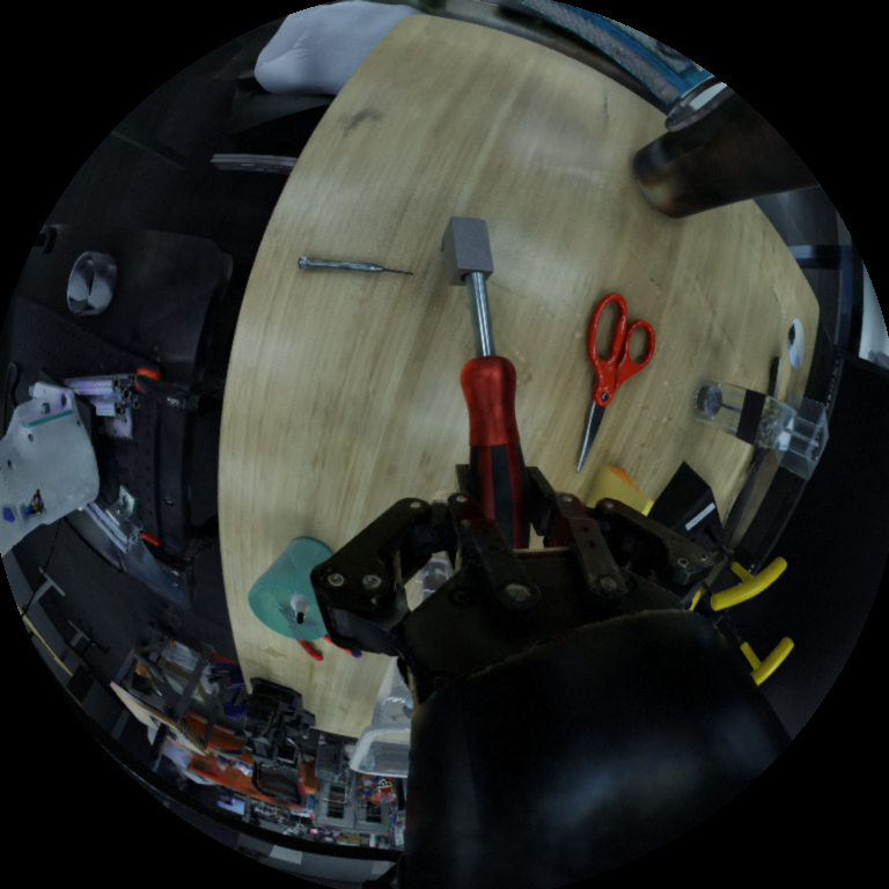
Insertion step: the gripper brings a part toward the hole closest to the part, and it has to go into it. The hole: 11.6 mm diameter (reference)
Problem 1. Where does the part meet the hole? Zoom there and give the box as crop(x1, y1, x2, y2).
crop(420, 220, 540, 340)
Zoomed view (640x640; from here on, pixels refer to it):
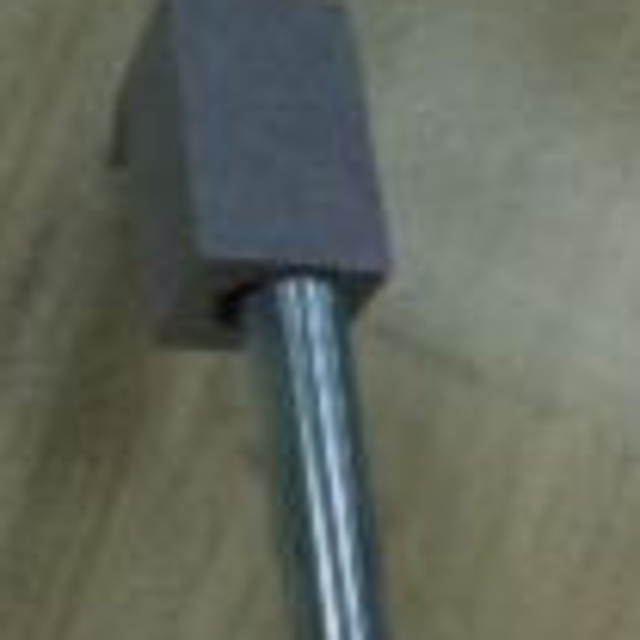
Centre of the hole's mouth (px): [264, 306]
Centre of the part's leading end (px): [291, 300]
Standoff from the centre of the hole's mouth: 3.4 mm
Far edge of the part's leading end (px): [294, 322]
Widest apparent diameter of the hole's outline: 106 px
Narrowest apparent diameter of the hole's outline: 50 px
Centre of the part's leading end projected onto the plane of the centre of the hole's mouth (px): [288, 273]
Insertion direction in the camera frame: [-0.08, -1.00, -0.01]

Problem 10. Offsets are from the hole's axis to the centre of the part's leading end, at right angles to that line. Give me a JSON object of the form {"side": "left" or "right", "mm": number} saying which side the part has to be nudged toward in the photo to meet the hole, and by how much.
{"side": "left", "mm": 3.0}

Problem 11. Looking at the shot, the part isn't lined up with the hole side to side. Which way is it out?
Right
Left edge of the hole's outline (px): [210, 312]
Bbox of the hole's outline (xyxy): [211, 280, 316, 331]
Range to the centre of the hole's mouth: 18.9 cm

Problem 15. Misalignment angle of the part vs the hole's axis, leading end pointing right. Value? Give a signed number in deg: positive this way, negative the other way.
-1

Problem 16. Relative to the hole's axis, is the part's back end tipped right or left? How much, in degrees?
Right, 1°

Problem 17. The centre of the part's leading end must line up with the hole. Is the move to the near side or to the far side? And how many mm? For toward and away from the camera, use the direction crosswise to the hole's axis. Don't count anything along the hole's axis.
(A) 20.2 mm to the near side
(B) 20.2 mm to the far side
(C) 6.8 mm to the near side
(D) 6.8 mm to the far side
D

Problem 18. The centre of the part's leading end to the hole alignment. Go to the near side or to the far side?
Far side
